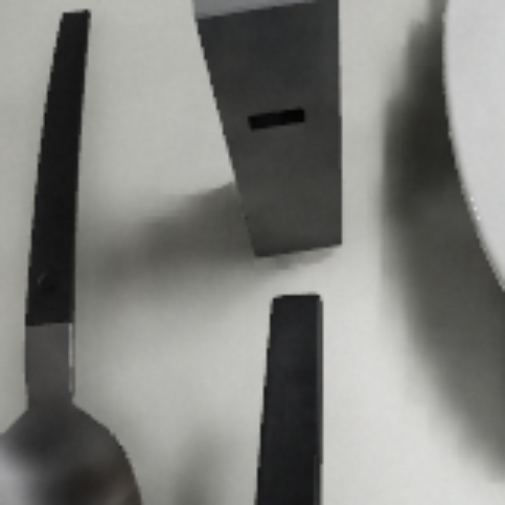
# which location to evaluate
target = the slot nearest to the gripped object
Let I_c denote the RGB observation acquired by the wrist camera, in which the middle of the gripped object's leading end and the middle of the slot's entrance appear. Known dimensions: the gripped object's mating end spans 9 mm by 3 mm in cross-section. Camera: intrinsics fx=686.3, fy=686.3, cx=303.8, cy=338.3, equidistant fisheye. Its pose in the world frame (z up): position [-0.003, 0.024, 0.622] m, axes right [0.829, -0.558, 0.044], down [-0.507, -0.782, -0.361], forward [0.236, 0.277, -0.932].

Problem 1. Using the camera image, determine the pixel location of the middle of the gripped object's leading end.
[297, 294]
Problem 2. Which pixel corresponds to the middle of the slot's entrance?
[276, 119]
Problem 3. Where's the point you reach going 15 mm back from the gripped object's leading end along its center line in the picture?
[293, 379]
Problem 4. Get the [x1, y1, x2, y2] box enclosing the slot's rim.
[247, 107, 305, 130]
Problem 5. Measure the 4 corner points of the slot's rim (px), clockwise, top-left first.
[247, 116], [304, 107], [305, 122], [250, 130]
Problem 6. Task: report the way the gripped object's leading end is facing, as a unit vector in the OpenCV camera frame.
[0.04, -0.92, 0.38]
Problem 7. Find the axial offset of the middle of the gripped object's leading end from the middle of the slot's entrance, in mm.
32
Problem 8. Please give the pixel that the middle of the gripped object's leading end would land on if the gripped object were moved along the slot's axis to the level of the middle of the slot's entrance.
[273, 142]
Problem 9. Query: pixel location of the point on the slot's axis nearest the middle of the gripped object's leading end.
[302, 276]
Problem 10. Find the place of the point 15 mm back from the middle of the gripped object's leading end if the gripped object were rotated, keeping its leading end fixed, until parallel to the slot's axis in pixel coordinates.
[310, 379]
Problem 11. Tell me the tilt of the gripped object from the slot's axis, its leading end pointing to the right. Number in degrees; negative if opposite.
10
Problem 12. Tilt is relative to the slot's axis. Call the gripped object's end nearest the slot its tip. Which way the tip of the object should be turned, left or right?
It should be turned to the left.
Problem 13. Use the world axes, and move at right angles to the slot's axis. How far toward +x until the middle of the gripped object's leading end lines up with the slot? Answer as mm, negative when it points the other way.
1
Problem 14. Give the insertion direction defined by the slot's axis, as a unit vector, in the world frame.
[0.43, 0.90, 0.00]
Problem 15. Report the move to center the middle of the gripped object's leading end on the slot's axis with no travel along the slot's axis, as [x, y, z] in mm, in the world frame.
[0.5, -0.2, 6.9]
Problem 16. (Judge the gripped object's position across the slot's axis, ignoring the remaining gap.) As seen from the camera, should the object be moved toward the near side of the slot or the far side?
near
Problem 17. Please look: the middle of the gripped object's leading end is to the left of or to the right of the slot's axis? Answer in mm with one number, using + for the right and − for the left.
-1
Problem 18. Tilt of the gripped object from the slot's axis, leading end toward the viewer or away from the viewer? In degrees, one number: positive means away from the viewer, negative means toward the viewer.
2
